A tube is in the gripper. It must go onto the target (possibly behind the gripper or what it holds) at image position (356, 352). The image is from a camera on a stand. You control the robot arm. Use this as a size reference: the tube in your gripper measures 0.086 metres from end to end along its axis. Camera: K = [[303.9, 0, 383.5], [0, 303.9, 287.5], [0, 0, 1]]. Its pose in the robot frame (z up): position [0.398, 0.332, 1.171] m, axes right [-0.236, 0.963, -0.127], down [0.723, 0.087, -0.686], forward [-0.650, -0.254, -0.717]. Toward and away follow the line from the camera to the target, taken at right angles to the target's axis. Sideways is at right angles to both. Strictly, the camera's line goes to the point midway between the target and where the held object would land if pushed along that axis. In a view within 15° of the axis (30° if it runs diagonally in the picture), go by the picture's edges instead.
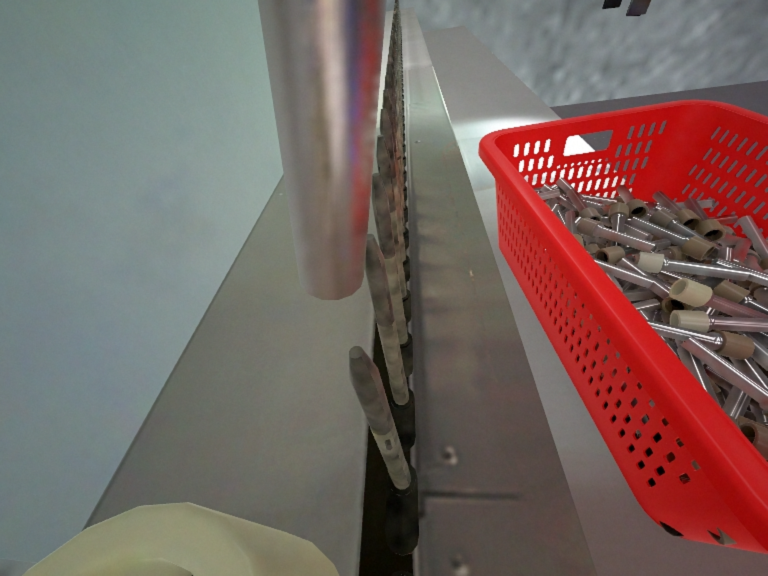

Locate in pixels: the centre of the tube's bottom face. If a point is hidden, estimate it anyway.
[331, 275]
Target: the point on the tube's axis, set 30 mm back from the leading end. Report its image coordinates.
[325, 96]
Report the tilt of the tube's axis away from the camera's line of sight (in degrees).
44°
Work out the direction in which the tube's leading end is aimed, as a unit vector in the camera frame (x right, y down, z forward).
[-0.11, 0.66, 0.74]
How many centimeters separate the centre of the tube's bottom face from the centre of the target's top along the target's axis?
3.13 cm
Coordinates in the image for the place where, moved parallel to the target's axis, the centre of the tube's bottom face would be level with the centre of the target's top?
[361, 360]
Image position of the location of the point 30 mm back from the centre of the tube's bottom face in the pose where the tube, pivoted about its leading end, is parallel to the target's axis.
[268, 94]
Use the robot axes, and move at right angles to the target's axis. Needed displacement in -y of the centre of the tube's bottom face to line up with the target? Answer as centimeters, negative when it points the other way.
0.22
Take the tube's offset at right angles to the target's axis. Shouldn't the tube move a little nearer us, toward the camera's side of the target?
No
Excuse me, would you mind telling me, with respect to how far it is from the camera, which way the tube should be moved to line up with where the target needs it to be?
Farther from the camera
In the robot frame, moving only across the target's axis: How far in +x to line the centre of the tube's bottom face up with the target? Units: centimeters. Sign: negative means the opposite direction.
-0.22
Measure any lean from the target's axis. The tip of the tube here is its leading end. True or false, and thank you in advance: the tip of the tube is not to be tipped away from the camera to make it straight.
True
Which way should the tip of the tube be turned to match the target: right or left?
Right
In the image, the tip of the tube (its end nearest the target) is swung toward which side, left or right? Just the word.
left
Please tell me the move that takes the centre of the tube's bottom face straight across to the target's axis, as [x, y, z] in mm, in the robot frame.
[-2.2, -2.2, 0.0]
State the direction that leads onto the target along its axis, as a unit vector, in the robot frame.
[0.00, 0.00, -1.00]
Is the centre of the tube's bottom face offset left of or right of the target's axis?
Right
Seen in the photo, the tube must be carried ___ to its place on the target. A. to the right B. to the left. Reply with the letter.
B
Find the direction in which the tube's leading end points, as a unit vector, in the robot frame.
[0.02, -0.23, -0.97]
